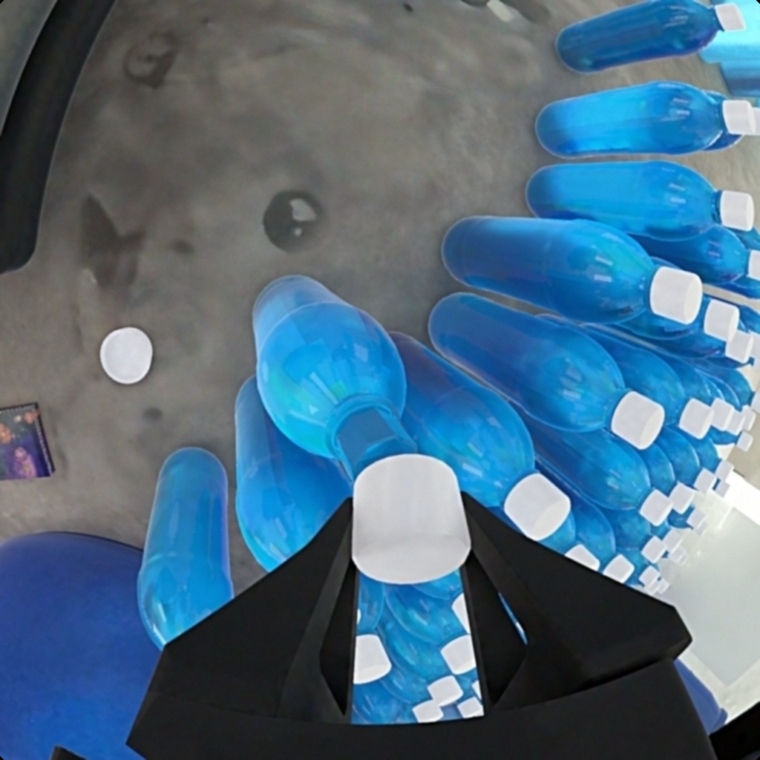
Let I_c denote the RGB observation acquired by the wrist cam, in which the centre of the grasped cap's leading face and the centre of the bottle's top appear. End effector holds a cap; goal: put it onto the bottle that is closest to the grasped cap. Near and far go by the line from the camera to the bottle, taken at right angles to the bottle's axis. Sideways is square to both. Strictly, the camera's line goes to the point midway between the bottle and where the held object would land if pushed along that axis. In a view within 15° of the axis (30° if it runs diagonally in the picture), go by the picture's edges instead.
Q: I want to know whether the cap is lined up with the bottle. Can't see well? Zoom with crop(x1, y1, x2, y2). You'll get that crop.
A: crop(290, 390, 490, 590)
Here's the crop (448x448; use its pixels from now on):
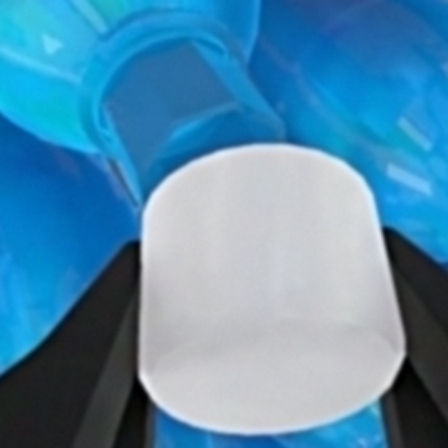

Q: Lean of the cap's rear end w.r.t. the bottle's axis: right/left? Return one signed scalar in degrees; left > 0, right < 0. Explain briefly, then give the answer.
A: Leading end at [259, 225]
20 mm back along its center line: [271, 354]
If it were straight, that would be at [327, 327]
The difference has a component of 61.9 px left
At about 8.64 px/mm, that's 61.9 / 8.64 = 7.2 mm
Its rear end leans asin(7.2 / 20) = 21° that way, so its leading end points right
Final answer: 21

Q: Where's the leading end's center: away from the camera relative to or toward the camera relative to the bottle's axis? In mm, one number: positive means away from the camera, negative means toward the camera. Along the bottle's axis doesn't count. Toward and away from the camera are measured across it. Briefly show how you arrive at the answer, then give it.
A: Leading end at [259, 225], bottle at [215, 172]
Gap along the axis ≈ 17.7 mm
Pushed straight on, it lands at [212, 153]
Its miss has a component of 18.0 px toward the camera
Scale that way ≈ 4.99 px/mm
Offset = 18.0 / 4.99 = 3.6 mm
Final answer: -3.6

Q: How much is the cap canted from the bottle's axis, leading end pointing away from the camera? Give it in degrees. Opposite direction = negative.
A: -1
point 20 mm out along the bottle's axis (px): [269, 255]
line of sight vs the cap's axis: 51 degrees
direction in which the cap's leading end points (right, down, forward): [-0.03, -0.55, 0.83]
